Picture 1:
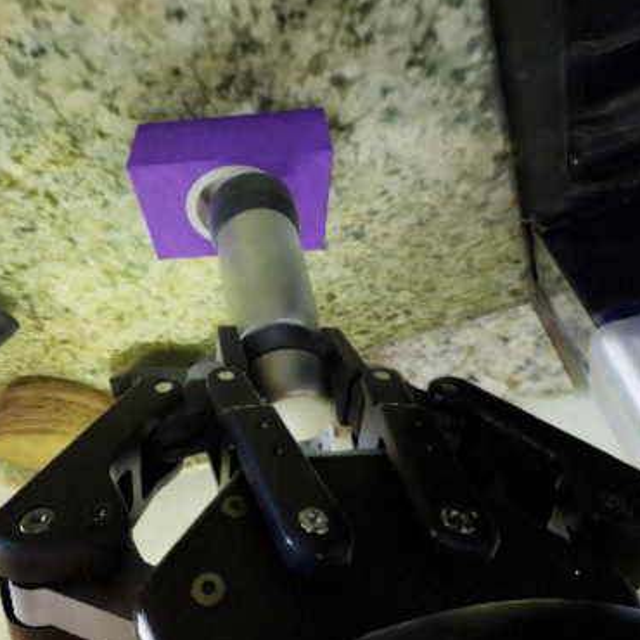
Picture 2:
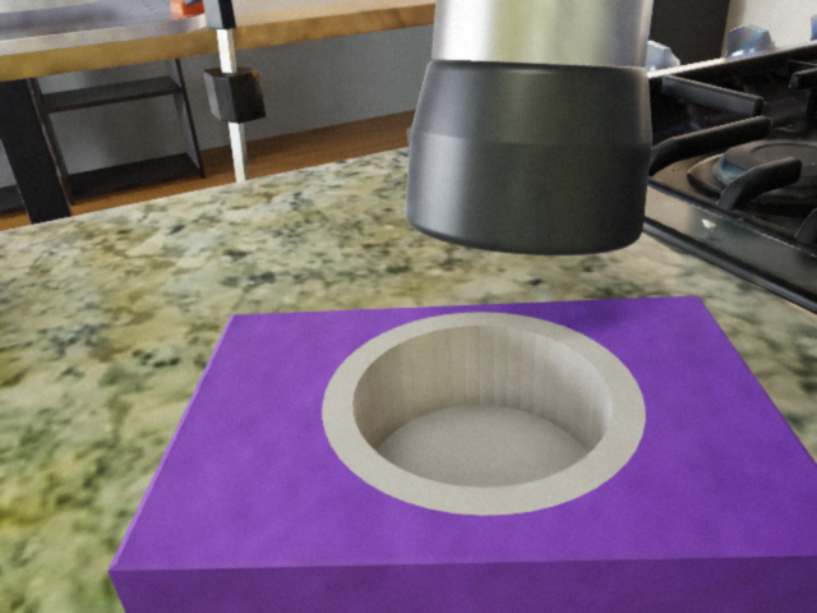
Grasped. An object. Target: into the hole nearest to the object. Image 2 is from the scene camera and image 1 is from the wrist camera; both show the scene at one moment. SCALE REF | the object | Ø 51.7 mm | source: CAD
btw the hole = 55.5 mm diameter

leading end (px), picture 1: (251, 212)
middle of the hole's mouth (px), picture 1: (237, 209)
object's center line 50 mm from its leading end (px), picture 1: (261, 262)
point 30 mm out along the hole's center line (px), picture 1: (237, 241)
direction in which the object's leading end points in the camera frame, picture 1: [-0.06, -0.66, 0.75]
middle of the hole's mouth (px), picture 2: (479, 393)
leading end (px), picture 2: (519, 226)
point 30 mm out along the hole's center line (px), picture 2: (478, 271)
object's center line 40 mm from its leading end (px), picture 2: (538, 33)
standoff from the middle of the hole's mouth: 29.5 mm
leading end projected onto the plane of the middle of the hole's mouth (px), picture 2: (517, 337)
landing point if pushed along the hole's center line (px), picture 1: (250, 181)
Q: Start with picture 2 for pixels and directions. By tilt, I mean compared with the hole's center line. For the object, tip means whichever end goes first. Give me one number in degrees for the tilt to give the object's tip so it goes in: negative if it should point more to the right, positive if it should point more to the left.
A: -4°
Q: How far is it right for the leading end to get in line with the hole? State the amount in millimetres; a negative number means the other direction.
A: -8.5
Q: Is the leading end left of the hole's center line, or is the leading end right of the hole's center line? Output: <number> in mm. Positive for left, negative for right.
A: -8.5
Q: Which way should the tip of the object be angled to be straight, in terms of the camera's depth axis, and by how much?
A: Away from the camera, 11°
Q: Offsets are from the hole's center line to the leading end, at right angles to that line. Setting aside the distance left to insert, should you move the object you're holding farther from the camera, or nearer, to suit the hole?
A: Nearer
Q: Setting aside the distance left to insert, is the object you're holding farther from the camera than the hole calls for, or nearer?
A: Farther
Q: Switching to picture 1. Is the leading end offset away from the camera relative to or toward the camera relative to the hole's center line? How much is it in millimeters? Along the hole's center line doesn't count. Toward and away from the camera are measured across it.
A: toward, 22.4 mm
